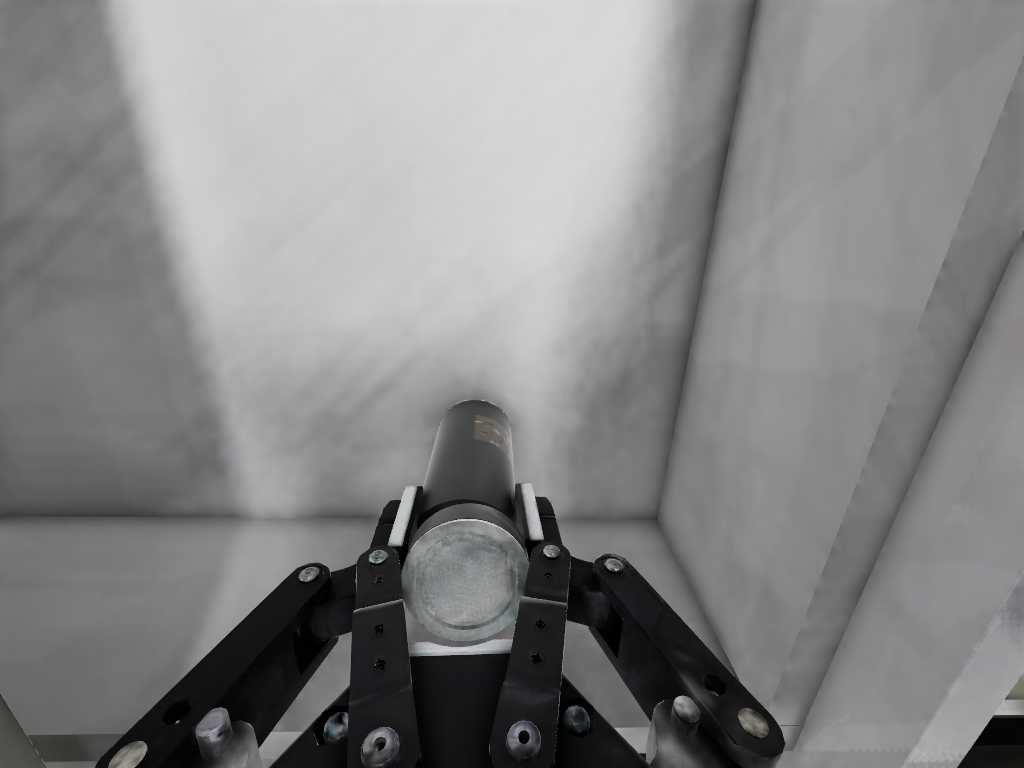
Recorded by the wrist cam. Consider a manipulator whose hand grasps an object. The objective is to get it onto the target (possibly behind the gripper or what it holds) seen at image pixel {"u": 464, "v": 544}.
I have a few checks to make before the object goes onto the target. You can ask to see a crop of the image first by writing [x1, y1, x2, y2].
[380, 430, 620, 670]
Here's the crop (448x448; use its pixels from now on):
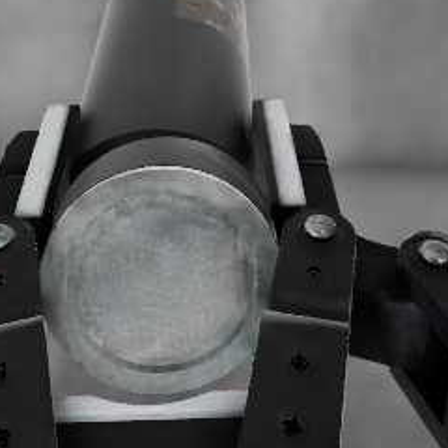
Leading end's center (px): (164, 243)
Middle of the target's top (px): (157, 213)
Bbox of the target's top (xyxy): [56, 129, 258, 288]
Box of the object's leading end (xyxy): [52, 137, 274, 345]
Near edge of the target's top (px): (165, 129)
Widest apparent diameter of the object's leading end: 224 px
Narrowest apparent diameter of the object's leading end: 207 px
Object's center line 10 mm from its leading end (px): (161, 273)
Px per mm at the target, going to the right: 5.0
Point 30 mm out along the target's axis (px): (143, 343)
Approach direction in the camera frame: [-0.03, -0.37, 0.93]
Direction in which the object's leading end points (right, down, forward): [-0.05, -0.12, 0.99]
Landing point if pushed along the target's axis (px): (168, 194)
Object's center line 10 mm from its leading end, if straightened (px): (160, 286)

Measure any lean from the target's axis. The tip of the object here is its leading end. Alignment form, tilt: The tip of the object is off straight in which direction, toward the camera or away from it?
The tip is off straight by 15° away from the camera.

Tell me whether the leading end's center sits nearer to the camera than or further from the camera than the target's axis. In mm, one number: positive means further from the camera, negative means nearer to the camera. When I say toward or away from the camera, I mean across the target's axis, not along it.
-4.8

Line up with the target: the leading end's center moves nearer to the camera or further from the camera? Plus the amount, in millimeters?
4.8 mm further
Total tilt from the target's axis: 15 degrees
